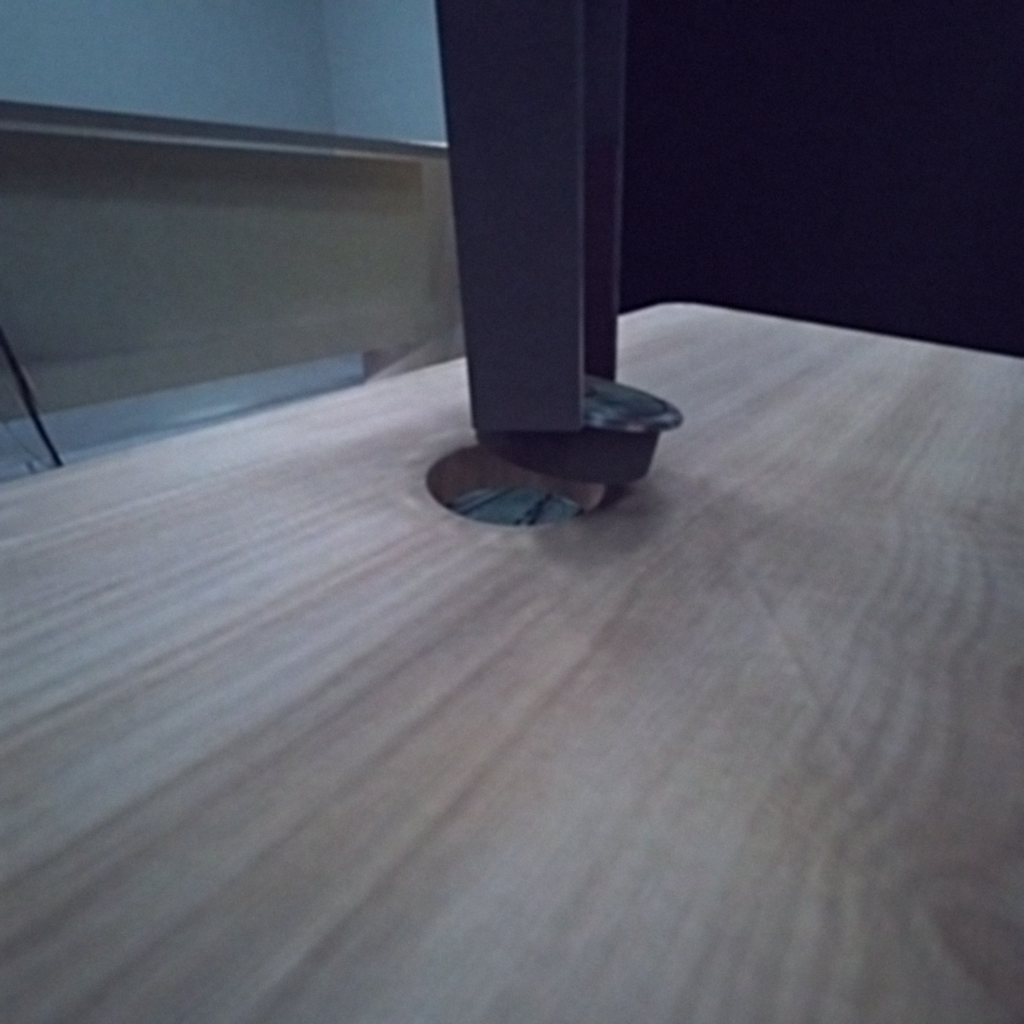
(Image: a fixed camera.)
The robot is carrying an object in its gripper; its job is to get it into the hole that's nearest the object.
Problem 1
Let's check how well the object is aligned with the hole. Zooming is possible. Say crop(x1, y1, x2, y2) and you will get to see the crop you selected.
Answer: crop(360, 270, 780, 690)
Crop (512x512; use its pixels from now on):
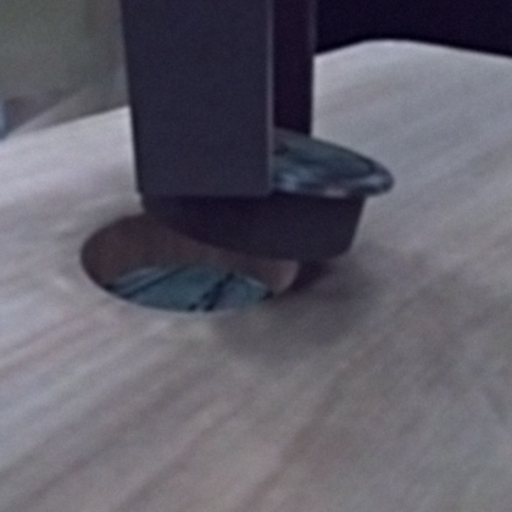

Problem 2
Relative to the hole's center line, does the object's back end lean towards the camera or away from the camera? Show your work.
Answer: If it were straight, the object would be seen about 65° from end-on
It's seen about 73° from end-on
Its back end leans 73 - 65 = 8° away from the camera, so its lower end points towards the camera
Answer: away

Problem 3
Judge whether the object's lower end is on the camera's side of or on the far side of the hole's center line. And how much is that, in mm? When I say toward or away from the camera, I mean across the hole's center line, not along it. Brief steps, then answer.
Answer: Lower end at (245, 218), hole at (189, 252)
Gap along the axis ≈ 9.3 mm
Pushed straight in, it lands at (242, 259)
Its miss has a component of 4.7 px towards the camera
Scale that way ≈ 2.3 px/mm
Offset = 4.7 / 2.3 = 2.0 mm
Answer: 2.0 mm to the camera's side

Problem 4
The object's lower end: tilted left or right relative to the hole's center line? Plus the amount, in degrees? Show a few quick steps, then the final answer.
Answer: Lower end at (245, 218)
10 mm back along its center line: (257, 169)
If it were straight, that would be at (249, 170)
The difference has a component of 7.5 px right
At about 5.27 px/mm, that's 7.5 / 5.27 = 1.4 mm
Its back end leans asin(1.4 / 10) = 8° that way, so its lower end points left
Answer: 8° left

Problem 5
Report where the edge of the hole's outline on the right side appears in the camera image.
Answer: (298, 258)

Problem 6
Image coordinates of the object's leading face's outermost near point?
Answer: (250, 256)

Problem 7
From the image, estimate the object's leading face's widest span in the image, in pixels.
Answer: 217

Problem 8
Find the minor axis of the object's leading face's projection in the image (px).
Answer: 64

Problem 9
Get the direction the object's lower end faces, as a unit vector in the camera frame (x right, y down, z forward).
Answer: [-0.18, 0.89, 0.41]
